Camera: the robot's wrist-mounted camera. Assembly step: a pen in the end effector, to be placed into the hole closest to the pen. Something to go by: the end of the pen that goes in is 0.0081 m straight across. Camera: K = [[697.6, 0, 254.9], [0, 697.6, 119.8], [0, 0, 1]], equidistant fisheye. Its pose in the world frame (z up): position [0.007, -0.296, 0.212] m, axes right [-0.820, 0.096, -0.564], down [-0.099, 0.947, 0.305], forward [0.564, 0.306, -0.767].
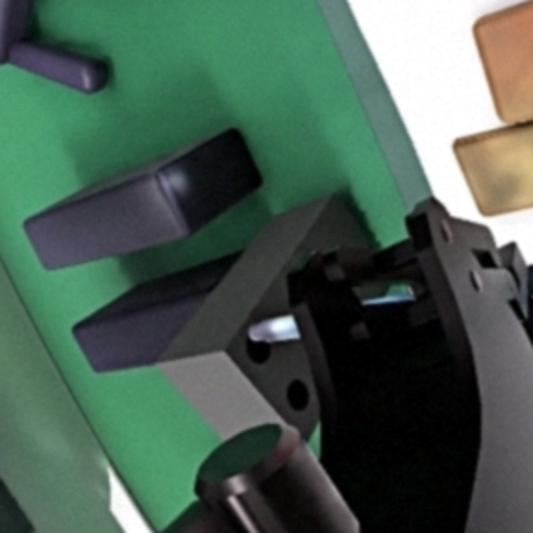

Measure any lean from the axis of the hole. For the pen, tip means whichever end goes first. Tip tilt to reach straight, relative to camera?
5° toward the camera.

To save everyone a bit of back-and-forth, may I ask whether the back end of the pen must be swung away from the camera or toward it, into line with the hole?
Away

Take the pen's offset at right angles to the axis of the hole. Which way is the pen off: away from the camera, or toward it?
toward

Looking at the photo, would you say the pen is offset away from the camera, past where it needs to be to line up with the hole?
No

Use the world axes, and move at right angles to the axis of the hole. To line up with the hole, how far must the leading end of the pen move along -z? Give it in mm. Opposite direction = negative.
1.6

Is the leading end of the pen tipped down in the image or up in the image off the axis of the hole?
Up

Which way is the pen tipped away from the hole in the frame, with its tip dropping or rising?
rising

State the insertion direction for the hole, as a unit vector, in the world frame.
[0.88, 0.48, 0.00]

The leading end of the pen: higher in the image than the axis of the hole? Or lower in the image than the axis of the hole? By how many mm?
Higher, 5.8 mm

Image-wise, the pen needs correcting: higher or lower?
Lower

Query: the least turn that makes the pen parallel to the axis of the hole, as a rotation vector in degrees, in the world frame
[3, -5, 1]

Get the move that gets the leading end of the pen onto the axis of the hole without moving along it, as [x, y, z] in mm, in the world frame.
[-3.4, 6.2, -1.6]
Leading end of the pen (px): (255, 332)
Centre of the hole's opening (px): (258, 347)
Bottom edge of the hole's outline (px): (262, 363)
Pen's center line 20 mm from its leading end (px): (291, 326)
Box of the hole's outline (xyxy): [245, 331, 270, 364]
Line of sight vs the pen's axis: 39°
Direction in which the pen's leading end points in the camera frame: [-0.62, 0.32, 0.71]
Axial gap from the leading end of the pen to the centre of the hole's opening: 4.4 mm
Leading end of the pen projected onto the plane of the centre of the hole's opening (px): (246, 334)
